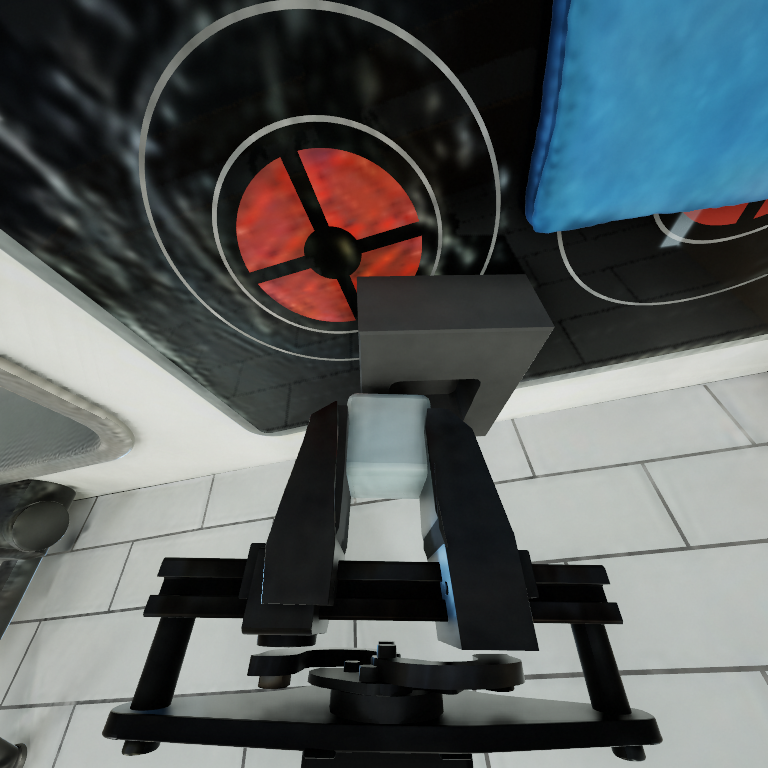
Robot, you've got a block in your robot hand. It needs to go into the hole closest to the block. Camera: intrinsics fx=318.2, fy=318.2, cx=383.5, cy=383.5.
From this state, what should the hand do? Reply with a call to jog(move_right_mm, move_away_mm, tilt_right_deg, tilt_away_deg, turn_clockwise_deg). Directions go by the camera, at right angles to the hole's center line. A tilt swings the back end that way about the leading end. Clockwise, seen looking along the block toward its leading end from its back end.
jog(14.5, 7.9, 5, 0, 0)
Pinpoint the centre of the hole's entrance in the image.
[429, 405]
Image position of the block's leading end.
[387, 412]
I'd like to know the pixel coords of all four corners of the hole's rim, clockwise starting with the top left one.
[389, 381], [483, 378], [461, 424], [386, 428]
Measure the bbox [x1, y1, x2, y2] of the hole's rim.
[386, 378, 483, 428]
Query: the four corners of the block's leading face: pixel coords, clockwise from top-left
[348, 390], [430, 392], [420, 430], [352, 428]
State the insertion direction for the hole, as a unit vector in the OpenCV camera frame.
[-0.07, -0.80, 0.59]
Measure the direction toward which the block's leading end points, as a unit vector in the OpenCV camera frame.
[0.01, -0.81, 0.58]
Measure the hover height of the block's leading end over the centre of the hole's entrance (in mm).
5.2
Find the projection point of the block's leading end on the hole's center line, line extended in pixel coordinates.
[432, 418]
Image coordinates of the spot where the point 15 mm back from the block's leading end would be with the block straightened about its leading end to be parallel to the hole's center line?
[391, 455]
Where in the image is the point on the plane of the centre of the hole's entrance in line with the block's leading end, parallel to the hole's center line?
[386, 399]
